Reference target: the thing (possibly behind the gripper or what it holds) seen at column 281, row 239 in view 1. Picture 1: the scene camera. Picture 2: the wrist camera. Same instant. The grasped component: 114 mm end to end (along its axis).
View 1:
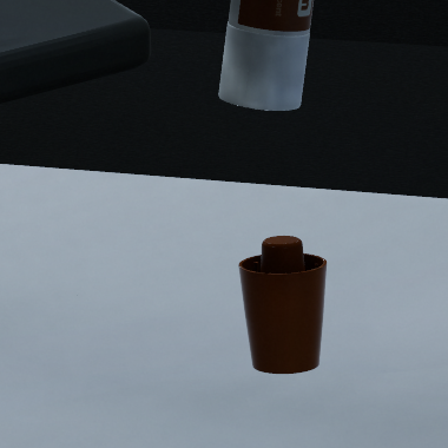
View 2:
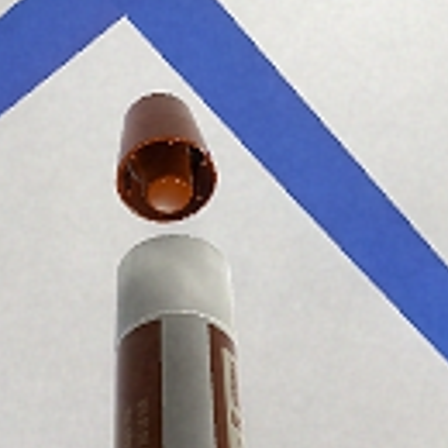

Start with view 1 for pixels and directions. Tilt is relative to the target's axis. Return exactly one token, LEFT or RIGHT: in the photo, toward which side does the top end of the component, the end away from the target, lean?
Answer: RIGHT
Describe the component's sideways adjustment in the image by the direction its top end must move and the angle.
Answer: Left, 9°
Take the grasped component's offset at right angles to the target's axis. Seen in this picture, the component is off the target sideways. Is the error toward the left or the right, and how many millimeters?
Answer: Toward the left, 3.9 mm
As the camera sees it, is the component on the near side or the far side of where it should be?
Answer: the near side
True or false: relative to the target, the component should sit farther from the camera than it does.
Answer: True
